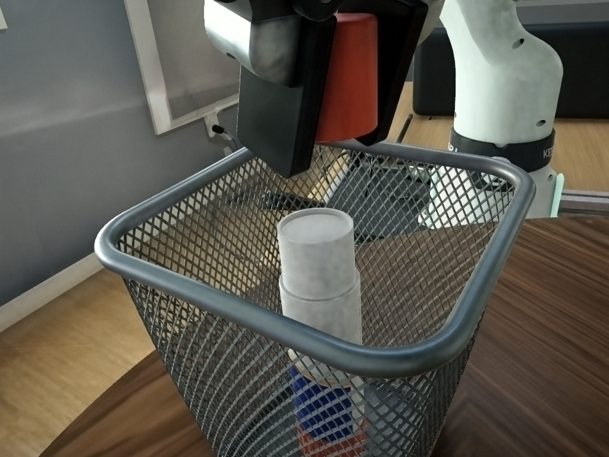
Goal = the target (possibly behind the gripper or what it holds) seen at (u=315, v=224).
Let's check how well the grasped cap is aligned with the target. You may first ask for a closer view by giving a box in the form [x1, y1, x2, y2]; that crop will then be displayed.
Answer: [210, 60, 440, 290]
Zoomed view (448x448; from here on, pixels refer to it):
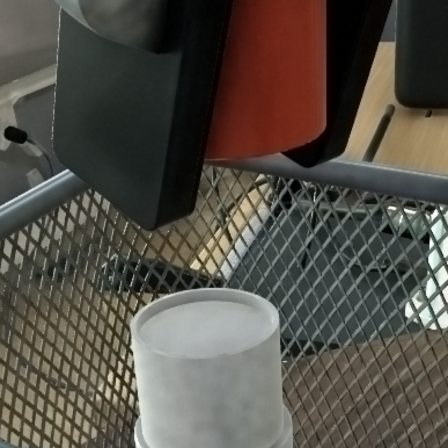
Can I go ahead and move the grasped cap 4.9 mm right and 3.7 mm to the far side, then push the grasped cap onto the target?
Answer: Not yet. That move goes the wrong way. Shift the grasped cap 4.9 mm left and 3.7 mm to the far side. Then slide it straight on.
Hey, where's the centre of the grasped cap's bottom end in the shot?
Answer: (225, 129)
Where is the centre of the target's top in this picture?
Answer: (204, 320)
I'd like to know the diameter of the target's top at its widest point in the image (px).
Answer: 148
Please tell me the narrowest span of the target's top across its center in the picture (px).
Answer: 71
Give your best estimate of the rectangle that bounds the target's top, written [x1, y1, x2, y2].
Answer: [131, 287, 278, 358]
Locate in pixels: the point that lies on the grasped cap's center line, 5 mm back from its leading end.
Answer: (223, 92)
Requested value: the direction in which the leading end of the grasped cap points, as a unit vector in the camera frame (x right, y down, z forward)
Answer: [0.07, 0.88, 0.47]
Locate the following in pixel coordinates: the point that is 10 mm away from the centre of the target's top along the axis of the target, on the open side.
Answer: (199, 261)
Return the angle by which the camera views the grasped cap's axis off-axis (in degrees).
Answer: 74
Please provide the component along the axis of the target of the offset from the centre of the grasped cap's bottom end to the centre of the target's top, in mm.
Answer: 30.7
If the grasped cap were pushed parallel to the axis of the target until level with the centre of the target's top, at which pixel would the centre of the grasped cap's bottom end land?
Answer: (237, 329)
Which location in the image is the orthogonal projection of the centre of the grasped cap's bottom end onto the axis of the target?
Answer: (188, 124)
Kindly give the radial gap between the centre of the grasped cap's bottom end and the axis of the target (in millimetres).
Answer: 6.2
